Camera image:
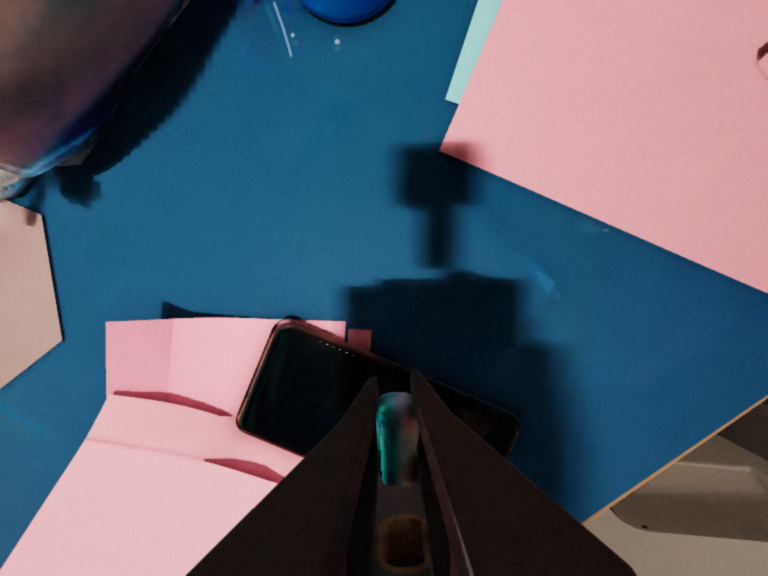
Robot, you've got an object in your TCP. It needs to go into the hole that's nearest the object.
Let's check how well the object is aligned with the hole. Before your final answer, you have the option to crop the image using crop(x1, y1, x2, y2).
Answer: crop(240, 316, 500, 576)
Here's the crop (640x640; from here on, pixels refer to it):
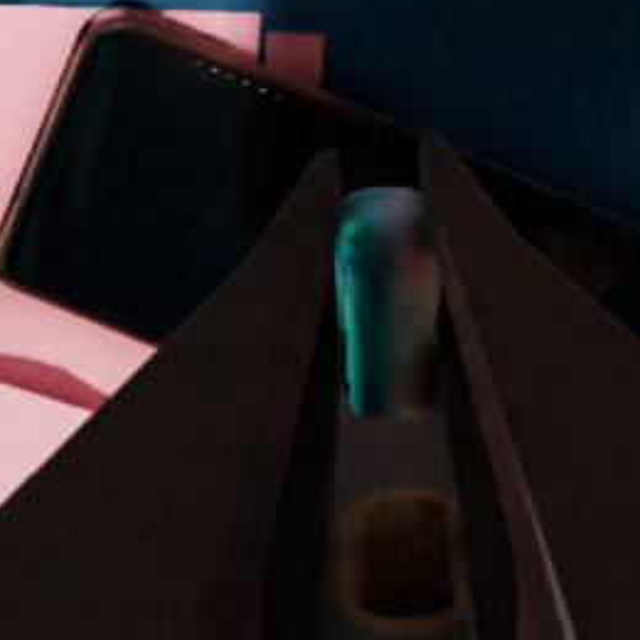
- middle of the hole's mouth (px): (404, 553)
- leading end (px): (392, 390)
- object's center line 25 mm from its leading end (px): (387, 226)
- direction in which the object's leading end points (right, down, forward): [0.04, 0.99, 0.10]
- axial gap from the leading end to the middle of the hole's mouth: 22 mm
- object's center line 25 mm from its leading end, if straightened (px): (377, 225)
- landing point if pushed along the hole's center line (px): (405, 527)
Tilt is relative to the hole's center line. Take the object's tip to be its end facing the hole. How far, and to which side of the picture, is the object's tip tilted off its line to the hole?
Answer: 3° to the left
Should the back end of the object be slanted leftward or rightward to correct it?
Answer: It should be slanted leftward.
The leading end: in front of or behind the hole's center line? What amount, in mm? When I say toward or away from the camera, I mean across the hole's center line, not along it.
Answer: behind, 4 mm
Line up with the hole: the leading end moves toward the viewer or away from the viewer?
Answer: toward
